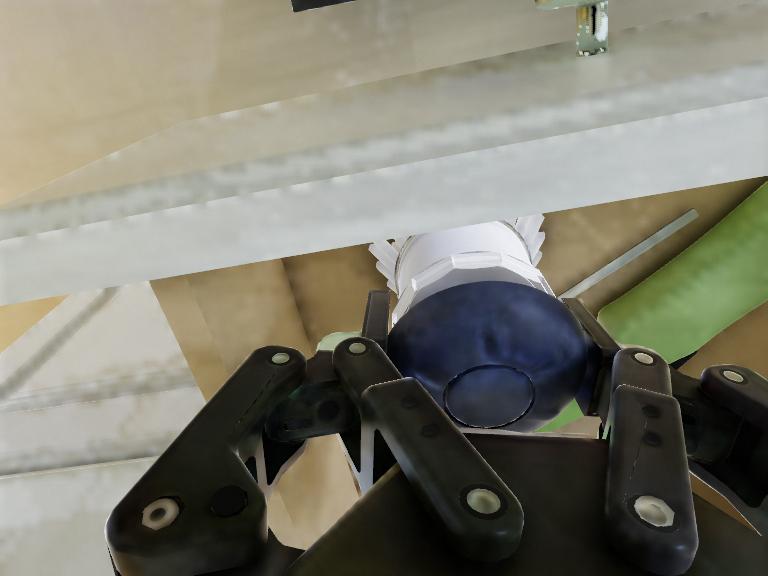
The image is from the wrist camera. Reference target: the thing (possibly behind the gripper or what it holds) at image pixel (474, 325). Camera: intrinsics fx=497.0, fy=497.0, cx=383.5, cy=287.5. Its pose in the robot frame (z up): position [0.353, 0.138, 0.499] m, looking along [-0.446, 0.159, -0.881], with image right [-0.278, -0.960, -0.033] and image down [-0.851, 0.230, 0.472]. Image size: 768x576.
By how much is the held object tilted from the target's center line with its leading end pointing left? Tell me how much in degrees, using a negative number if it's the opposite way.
-1

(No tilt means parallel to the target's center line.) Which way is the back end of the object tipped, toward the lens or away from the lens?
Away from the lens

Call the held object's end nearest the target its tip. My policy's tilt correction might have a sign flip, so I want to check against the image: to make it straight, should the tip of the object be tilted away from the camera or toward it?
The tip should be tilted away from the camera.

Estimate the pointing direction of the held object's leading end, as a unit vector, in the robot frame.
[0.11, -0.02, -0.99]

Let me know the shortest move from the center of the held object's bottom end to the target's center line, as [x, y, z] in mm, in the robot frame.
[3.4, -0.5, 0.0]

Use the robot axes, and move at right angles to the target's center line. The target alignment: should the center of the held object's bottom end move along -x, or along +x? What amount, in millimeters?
3 mm +x

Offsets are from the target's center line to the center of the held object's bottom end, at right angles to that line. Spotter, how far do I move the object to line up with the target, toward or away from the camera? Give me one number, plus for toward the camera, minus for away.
+3 mm

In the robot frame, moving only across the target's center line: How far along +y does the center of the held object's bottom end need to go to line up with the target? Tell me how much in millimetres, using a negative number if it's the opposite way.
-1

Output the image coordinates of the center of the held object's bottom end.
(481, 363)

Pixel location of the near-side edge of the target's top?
(457, 252)

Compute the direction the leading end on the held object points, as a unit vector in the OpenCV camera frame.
[0.02, -0.57, 0.82]

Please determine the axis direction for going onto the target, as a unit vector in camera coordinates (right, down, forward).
[0.03, -0.47, 0.88]

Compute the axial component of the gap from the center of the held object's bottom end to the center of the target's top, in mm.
15

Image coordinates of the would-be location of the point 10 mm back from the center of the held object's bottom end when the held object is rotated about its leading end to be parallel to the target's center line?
(486, 385)
